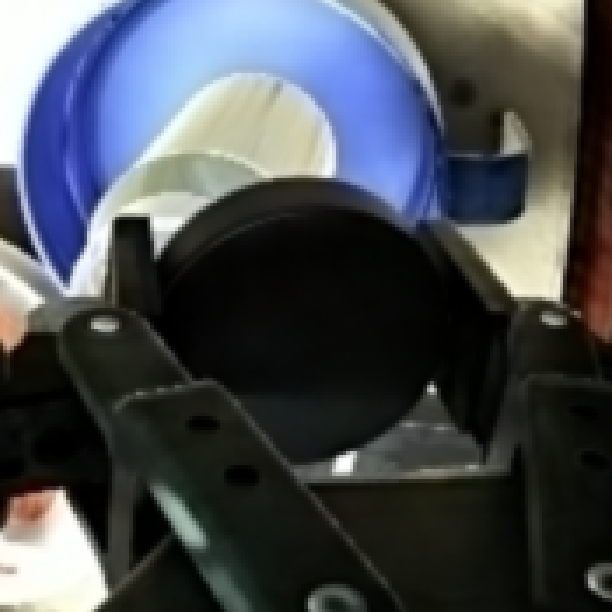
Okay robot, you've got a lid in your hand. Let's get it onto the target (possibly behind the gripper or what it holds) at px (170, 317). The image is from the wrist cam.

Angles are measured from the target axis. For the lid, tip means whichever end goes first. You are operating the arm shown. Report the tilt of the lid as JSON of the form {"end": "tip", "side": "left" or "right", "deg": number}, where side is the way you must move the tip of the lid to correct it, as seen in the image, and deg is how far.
{"end": "tip", "side": "right", "deg": 17.3}

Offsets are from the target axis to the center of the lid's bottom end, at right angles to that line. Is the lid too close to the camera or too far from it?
Too close

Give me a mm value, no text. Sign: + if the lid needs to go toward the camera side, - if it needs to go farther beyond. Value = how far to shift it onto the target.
-15.3

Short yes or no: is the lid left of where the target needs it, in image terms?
No

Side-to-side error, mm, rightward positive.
19.2 mm

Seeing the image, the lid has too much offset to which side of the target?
The right
